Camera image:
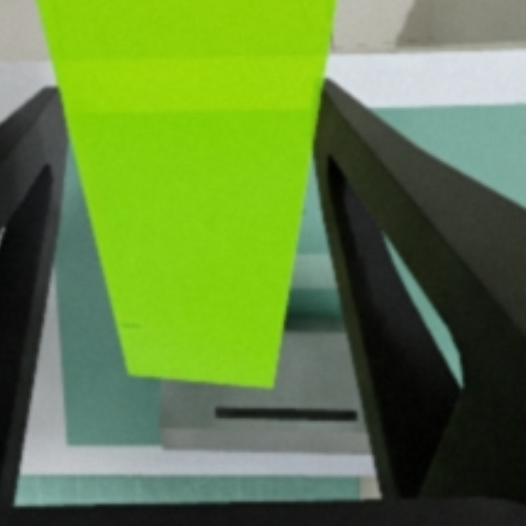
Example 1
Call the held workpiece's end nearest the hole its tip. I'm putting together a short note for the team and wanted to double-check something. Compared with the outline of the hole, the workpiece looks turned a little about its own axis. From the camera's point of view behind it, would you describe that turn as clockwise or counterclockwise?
Clockwise
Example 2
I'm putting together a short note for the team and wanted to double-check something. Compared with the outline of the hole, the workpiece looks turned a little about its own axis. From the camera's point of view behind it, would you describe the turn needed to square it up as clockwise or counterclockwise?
Counterclockwise
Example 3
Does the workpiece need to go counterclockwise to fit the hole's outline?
Yes
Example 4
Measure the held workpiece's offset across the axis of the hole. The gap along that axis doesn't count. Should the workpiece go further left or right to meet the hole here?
right
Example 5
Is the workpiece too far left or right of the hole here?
left
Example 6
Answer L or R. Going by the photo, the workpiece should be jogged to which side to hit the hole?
R
